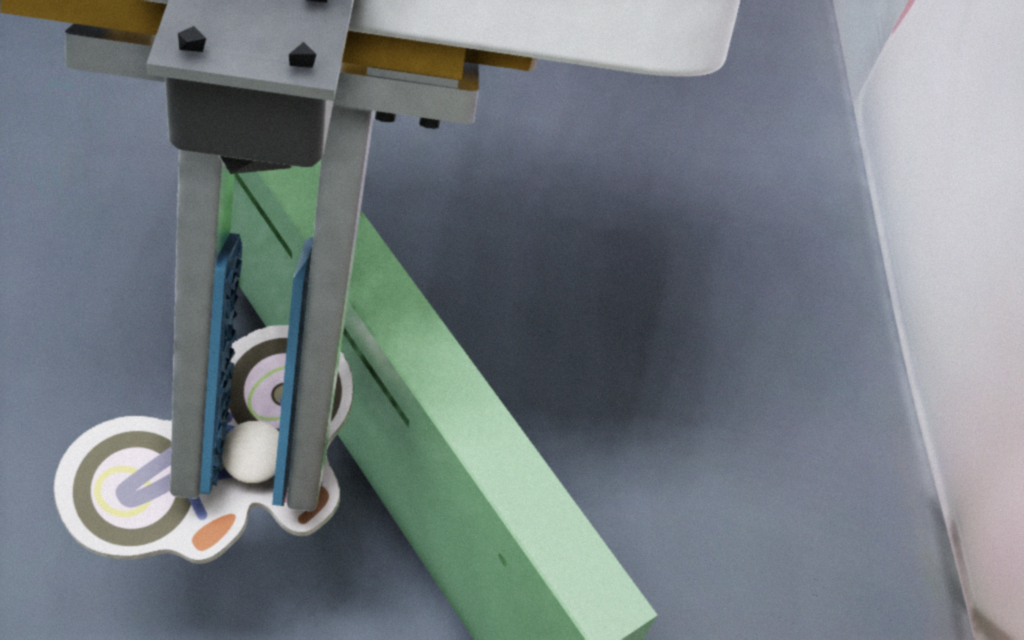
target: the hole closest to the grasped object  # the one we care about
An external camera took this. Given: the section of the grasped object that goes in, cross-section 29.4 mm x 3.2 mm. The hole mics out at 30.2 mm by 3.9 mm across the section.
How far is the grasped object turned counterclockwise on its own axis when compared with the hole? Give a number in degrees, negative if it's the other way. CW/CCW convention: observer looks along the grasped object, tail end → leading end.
-8
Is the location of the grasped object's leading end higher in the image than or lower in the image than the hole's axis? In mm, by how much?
higher, 7 mm
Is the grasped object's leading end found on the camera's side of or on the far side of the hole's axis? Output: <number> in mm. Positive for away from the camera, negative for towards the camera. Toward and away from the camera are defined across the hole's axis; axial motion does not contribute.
2
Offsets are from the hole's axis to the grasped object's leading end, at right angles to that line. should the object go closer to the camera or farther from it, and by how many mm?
closer to the camera, 2 mm
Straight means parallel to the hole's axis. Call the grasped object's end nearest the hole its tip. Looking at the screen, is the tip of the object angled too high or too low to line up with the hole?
Too high
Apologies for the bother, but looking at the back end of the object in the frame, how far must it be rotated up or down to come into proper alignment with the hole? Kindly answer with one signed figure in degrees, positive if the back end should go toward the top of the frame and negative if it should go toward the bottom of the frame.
+2°
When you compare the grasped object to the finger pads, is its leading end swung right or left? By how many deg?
right, 51 degrees
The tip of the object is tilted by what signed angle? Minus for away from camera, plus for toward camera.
+3°
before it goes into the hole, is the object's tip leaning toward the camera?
yes
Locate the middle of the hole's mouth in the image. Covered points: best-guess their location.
[374, 374]
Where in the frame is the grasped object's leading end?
[343, 356]
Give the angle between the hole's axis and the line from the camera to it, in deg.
75 degrees
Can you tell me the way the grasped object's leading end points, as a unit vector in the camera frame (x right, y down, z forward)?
[0.82, -0.47, 0.31]
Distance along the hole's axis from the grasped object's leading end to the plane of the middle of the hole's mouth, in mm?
4 mm
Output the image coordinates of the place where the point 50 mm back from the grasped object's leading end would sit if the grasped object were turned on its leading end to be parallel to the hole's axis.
[143, 459]
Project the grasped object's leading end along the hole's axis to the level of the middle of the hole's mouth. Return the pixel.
[358, 348]
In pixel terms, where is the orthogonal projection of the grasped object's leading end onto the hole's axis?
[359, 382]
